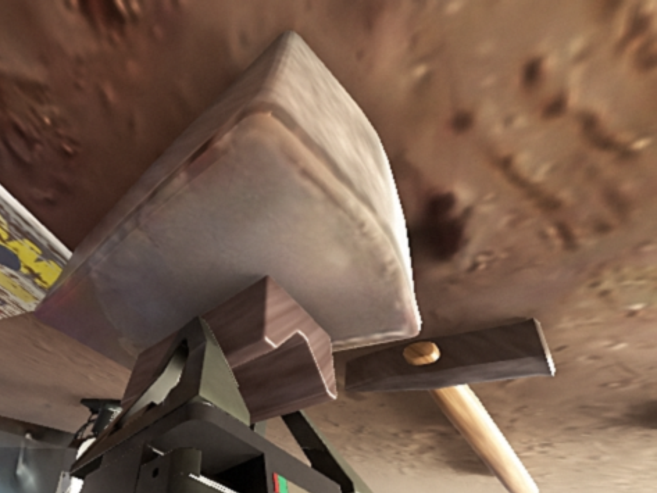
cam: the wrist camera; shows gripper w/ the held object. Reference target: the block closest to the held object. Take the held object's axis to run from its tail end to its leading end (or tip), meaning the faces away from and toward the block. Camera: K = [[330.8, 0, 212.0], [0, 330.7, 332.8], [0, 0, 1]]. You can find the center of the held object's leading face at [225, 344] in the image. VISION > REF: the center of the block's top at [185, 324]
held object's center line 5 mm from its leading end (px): [224, 351]
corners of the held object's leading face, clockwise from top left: [138, 352], [268, 272], [330, 335], [198, 390]
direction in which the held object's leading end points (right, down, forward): [0.15, -0.74, 0.65]
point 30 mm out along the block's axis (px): [168, 367]
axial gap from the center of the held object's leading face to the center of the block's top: 11 mm
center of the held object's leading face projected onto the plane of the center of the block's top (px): [230, 328]
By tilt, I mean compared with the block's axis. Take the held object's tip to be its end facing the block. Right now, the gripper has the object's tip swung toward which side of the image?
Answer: Left
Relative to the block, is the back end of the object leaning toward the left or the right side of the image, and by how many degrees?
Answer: Toward the right side, 5 degrees
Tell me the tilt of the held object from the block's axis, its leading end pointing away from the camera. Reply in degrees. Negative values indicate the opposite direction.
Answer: 11
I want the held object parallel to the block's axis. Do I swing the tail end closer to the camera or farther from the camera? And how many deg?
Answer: farther, 11 deg
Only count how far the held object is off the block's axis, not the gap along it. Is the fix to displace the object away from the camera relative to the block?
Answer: Yes
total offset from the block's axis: 29 mm
